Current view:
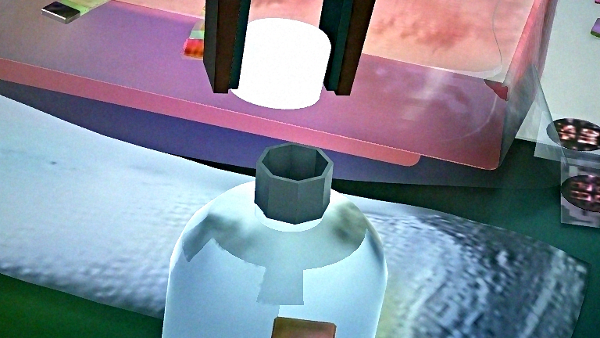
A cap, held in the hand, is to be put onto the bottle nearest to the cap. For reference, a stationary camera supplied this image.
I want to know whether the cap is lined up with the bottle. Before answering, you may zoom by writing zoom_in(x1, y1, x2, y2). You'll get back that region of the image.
zoom_in(130, 0, 370, 240)
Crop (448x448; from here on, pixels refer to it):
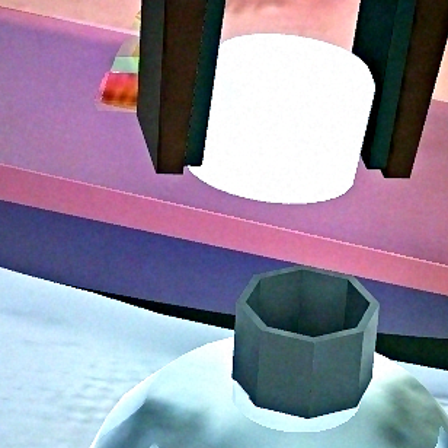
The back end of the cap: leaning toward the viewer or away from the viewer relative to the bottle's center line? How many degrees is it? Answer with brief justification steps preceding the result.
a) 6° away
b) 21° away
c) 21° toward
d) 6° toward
Leading end at (269, 167)
10 mm back along its center line: (277, 110)
If it were straight, that would be at (273, 113)
The difference has a component of 3.3 px away from the viewer
At about 2.96 px/mm, that's 3.3 / 2.96 = 1.1 mm
Its back end leans asin(1.1 / 10) = 6° that way, so its leading end points toward the viewer
=> a
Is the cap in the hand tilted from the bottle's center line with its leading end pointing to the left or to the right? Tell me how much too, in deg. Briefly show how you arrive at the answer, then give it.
Leading end at (269, 167)
10 mm back along its center line: (277, 110)
If it were straight, that would be at (273, 113)
The difference has a component of 4.0 px to the right
At about 6.17 px/mm, that's 4.0 / 6.17 = 0.6 mm
Its back end leans asin(0.6 / 10) = 3° that way, so its leading end points to the left
=> 3° left
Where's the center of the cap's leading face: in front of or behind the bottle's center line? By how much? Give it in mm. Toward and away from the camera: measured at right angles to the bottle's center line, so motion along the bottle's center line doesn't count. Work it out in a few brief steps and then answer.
Leading end at (269, 167), bottle at (307, 303)
Gap along the axis ≈ 18.8 mm
Pushed straight on, it lands at (263, 264)
Its miss has a component of 34.7 px away from the viewer
Scale that way ≈ 3.21 px/mm
Offset = 34.7 / 3.21 = 10.8 mm
=> 10.8 mm behind
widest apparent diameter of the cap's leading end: 171 px
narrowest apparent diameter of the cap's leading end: 67 px
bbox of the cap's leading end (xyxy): [184, 132, 354, 203]
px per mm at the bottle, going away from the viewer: 3.3
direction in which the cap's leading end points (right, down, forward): [-0.14, 0.89, 0.44]
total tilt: 7°
